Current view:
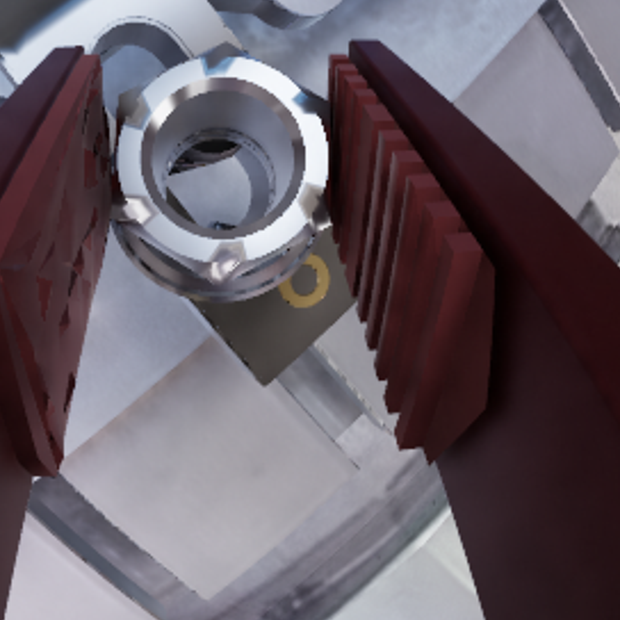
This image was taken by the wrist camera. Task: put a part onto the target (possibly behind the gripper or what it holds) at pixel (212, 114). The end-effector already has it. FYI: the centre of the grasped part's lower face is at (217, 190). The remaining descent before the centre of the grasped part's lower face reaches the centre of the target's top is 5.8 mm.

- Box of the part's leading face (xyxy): [107, 85, 326, 301]
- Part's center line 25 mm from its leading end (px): (223, 156)
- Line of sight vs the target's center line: 17 degrees
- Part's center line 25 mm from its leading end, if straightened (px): (278, 184)
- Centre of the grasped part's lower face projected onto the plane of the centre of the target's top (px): (208, 191)
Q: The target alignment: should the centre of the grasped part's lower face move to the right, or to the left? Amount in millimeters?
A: Right, 0.6 mm
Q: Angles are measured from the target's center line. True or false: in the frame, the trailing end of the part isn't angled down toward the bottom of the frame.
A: True
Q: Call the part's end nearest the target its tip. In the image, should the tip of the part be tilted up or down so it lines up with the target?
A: up
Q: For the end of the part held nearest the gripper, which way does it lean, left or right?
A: left
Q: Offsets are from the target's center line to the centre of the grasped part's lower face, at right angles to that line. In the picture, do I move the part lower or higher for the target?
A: Move it higher in the picture.
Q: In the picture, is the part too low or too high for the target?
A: It's too low in the picture.
